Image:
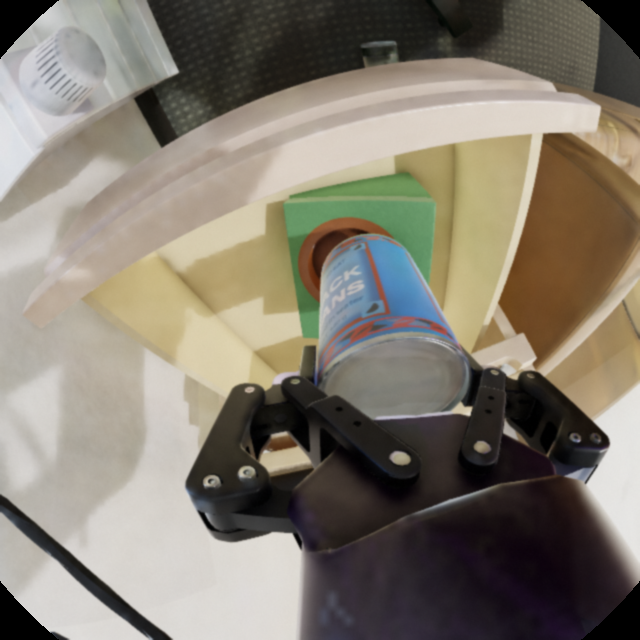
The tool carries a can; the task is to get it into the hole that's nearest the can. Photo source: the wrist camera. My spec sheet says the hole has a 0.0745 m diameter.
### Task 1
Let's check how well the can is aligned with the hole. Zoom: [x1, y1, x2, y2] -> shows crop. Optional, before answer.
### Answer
[240, 170, 490, 420]
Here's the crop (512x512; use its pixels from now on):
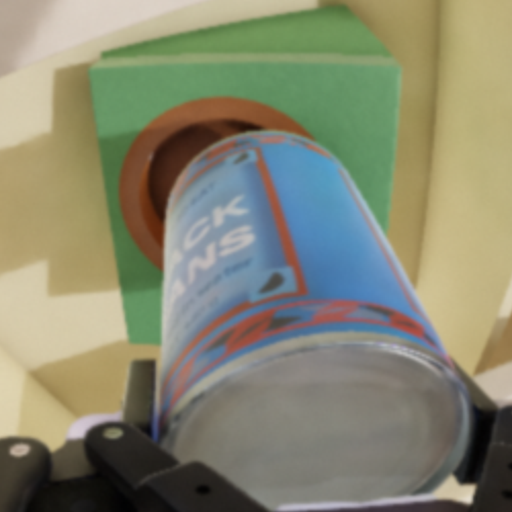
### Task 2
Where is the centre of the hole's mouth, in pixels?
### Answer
[226, 203]
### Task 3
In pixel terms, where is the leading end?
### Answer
[263, 221]
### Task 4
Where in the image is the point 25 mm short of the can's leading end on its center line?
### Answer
[272, 256]
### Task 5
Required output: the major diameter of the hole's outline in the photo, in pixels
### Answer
177
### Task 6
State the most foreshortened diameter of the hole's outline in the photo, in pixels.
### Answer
157
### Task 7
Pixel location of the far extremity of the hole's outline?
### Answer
[214, 276]
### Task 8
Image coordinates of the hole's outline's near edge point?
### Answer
[239, 120]
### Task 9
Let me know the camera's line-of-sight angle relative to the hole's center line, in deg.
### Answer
27
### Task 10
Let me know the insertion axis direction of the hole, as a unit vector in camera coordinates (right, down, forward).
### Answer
[0.20, -0.58, 0.79]
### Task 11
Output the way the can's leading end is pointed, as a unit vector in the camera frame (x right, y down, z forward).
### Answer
[0.02, -0.61, 0.79]
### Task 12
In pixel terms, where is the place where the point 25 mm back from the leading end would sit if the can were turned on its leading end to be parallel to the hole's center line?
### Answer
[259, 254]
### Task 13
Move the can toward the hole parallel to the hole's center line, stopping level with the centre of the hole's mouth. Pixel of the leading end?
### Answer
[266, 196]
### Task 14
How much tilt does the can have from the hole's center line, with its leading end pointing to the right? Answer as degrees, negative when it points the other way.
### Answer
-10
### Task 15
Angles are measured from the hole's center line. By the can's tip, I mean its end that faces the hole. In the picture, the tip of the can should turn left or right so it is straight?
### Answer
right
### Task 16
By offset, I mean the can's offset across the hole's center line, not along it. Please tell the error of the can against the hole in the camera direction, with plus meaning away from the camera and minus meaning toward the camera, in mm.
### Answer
-7.0 mm
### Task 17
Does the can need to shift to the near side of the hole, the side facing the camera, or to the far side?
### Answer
far
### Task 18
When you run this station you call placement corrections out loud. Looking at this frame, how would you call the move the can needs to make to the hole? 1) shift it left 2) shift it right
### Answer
1
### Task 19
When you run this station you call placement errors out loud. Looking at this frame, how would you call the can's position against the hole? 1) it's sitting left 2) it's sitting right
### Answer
2
